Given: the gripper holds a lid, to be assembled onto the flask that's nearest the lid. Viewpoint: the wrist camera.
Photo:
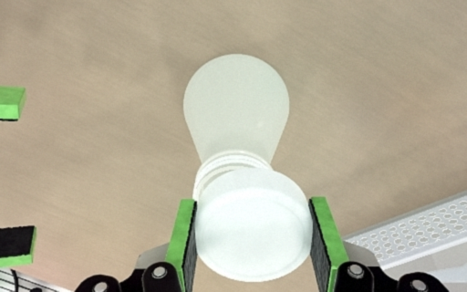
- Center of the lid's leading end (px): [252, 213]
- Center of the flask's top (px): [236, 202]
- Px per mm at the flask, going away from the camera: 1.5
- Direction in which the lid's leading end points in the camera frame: [0.02, -0.46, 0.89]
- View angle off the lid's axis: 39.0 degrees
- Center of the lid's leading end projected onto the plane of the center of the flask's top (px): [250, 192]

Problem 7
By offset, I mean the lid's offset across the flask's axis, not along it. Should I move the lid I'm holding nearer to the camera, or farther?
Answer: I should move it farther.

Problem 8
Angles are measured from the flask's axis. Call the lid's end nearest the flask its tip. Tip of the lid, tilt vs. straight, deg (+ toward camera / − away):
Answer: 1.8°

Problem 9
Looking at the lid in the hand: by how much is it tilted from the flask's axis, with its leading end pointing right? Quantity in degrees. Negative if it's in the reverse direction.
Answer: 0.6

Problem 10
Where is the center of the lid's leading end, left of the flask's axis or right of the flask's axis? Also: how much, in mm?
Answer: Right, 8 mm
